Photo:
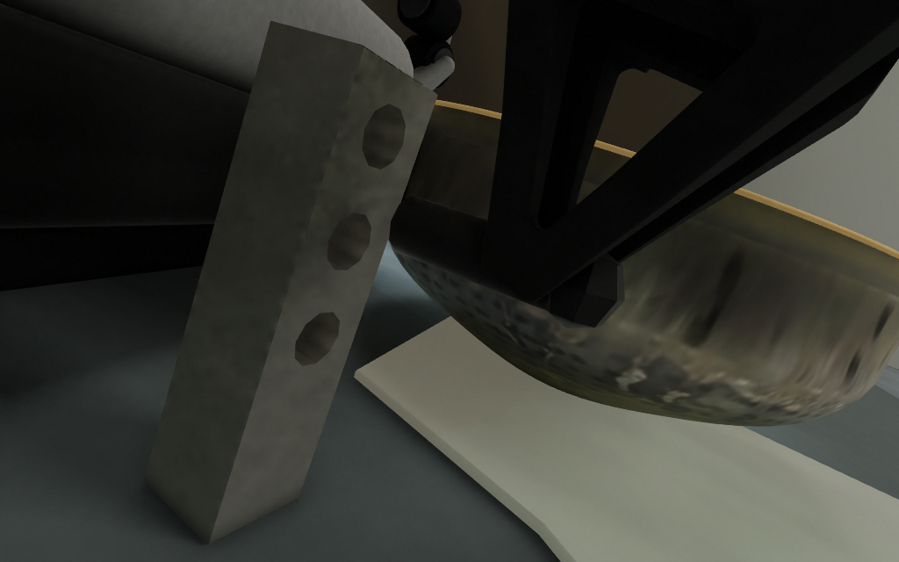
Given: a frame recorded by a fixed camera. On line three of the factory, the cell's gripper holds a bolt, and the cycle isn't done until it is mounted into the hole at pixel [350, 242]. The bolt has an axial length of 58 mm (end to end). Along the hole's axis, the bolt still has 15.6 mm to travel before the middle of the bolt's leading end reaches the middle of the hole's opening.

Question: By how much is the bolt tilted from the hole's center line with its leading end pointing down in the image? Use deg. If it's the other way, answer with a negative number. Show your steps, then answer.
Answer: Leading end at (407, 224)
50 mm back along its center line: (585, 288)
If it were straight, that would be at (581, 301)
The difference has a component of 13.8 px up in the image
At about 4.49 px/mm, that's 13.8 / 4.49 = 3.1 mm
Its tail end leans asin(3.1 / 50) = 4° that way, so its leading end points down in the image
=> 4
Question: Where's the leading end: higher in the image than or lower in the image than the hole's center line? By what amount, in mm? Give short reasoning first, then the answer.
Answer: Leading end at (407, 224), hole at (350, 242)
Gap along the axis ≈ 15.6 mm
Pushed straight in, it lands at (364, 205)
Its miss has a component of 39.5 px up in the image
Scale that way ≈ 3.56 px/mm
Offset = 39.5 / 3.56 = 11.1 mm
=> Higher, 11.1 mm
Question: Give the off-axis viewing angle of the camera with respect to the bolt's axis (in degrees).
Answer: 57°
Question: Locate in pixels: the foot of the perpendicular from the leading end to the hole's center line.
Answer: (392, 263)
